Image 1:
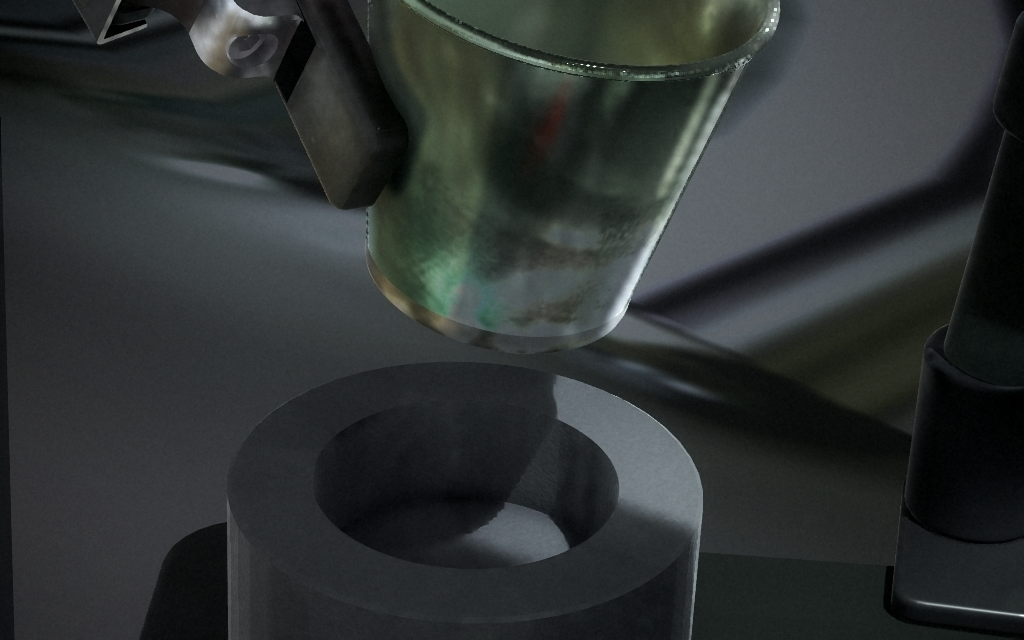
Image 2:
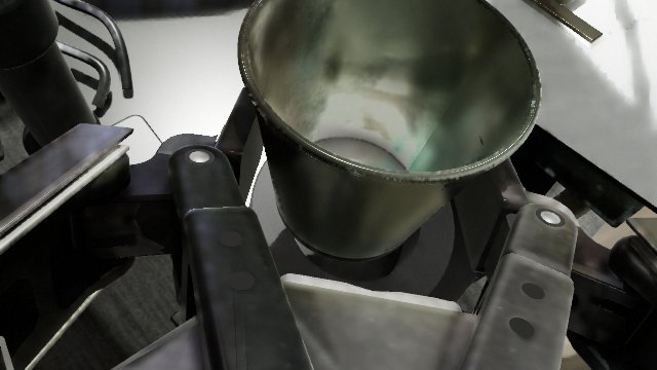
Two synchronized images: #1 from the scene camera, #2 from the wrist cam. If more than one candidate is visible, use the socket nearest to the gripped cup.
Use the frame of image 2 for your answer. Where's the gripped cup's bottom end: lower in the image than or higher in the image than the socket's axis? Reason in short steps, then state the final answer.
Leading end at (347, 198), socket at (356, 213)
Gap along the axis ≈ 33.3 mm
Pushed straight in, it lands at (326, 230)
Its miss has a component of 19.2 px toward the bottom of the picture
Scale that way ≈ 2.41 px/mm
Offset = 19.2 / 2.41 = 8.0 mm
Answer: Lower
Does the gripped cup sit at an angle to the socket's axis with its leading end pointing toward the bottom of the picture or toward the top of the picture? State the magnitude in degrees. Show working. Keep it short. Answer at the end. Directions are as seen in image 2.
Leading end at (347, 198)
50 mm back along its center line: (379, 93)
If it were straight, that would be at (395, 122)
The difference has a component of 29.6 px toward the top of the picture
At about 3.5 px/mm, that's 29.6 / 3.5 = 8.5 mm
Its upper end leans asin(8.5 / 50) = 10° that way, so its leading end points toward the bottom of the picture
Answer: Down, 10 deg
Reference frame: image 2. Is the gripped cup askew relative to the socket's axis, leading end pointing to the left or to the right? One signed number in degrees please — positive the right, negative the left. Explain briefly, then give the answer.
Leading end at (347, 198)
50 mm back along its center line: (379, 93)
If it were straight, that would be at (395, 122)
The difference has a component of 13.8 px to the left
At about 3.93 px/mm, that's 13.8 / 3.93 = 3.5 mm
Its upper end leans asin(3.5 / 50) = 4° that way, so its leading end points to the right
Answer: +4
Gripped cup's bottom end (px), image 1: (495, 278)
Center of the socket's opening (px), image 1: (465, 480)
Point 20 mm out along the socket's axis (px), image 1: (469, 383)
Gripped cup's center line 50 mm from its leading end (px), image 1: (556, 31)
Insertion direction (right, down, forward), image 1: [-0.04, 0.87, 0.49]
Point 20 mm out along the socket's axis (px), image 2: (369, 194)
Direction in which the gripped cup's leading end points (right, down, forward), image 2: [-0.13, 0.55, 0.83]
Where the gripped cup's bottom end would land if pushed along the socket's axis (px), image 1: (488, 439)
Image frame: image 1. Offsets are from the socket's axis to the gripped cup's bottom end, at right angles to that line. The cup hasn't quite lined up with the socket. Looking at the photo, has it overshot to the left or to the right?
It has overshot to the right.
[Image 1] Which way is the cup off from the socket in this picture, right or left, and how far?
Right, 3.7 mm
